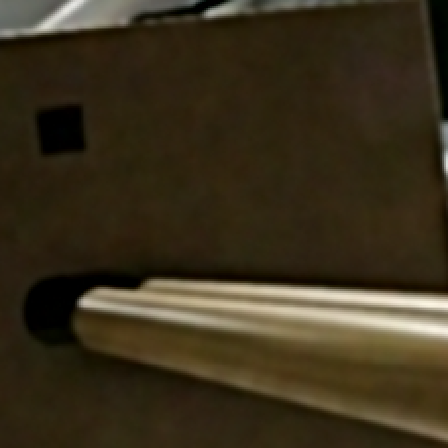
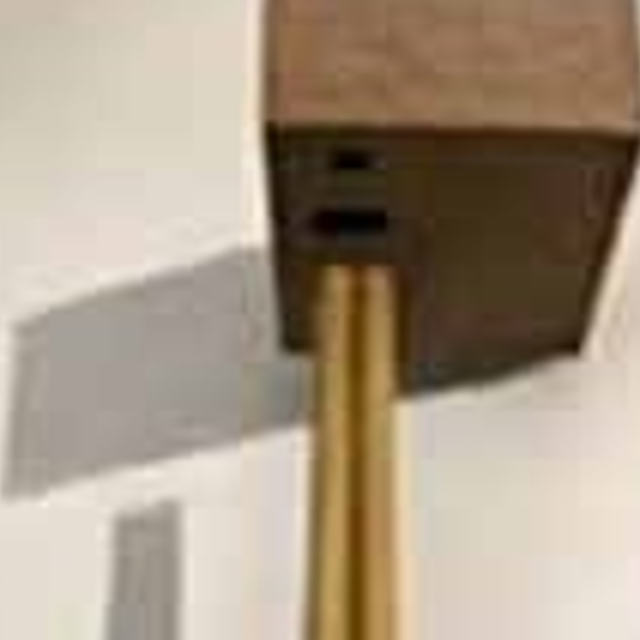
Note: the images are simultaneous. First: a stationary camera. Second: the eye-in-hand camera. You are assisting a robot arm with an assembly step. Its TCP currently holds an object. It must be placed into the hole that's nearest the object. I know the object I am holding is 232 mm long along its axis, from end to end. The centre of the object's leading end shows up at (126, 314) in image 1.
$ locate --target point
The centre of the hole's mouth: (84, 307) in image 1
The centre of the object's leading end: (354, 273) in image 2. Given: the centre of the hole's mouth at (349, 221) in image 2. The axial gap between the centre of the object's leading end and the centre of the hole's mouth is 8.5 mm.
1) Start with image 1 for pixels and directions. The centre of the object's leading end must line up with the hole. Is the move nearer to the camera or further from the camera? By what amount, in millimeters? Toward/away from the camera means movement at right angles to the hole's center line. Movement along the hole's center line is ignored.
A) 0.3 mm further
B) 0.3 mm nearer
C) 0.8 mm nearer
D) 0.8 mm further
C
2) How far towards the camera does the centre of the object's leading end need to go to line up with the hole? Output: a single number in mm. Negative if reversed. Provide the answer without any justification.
0.8
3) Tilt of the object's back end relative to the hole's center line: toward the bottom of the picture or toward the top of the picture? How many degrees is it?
1° down
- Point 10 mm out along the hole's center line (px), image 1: (123, 309)
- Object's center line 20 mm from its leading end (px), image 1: (221, 328)
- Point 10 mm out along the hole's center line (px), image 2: (349, 280)
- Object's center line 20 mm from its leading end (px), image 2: (353, 399)
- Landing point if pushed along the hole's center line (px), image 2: (354, 223)
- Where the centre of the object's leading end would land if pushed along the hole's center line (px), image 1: (92, 311)
